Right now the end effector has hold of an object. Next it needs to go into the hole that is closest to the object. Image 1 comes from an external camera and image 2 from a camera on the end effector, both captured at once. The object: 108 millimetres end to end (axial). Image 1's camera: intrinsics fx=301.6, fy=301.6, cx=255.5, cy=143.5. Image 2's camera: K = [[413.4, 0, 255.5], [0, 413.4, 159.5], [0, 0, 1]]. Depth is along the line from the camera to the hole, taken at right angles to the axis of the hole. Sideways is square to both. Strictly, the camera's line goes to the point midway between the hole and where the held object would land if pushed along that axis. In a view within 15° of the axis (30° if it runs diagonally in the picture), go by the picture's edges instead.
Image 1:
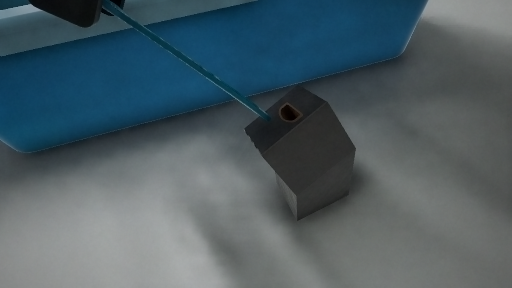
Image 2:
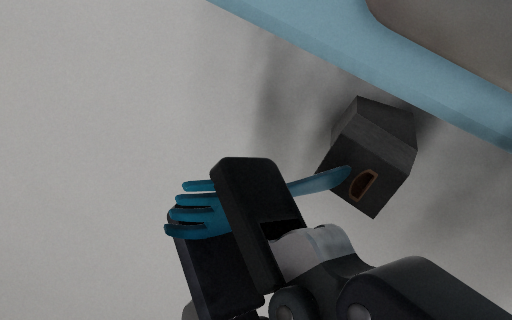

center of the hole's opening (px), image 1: [288, 113]
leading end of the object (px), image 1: [269, 119]
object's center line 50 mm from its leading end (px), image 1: [174, 57]
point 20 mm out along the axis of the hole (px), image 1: [264, 80]
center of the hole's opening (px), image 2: [360, 184]
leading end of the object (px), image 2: [346, 173]
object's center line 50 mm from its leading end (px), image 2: [289, 186]
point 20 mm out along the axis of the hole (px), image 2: [349, 203]
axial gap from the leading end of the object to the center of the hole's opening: 2.6 mm
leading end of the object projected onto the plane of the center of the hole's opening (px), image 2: [348, 171]
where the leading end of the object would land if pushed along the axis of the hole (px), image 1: [272, 123]

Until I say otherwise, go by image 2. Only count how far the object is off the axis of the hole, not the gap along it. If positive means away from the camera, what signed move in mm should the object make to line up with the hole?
+2.9 mm

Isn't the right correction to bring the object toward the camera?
No

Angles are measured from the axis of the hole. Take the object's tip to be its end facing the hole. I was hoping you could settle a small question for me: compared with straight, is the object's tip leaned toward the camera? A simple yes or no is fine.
No

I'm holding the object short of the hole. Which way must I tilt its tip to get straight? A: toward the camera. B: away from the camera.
A

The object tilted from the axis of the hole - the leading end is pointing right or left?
right

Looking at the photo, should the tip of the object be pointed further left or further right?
It should be pointed further left.

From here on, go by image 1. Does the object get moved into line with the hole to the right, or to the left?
right
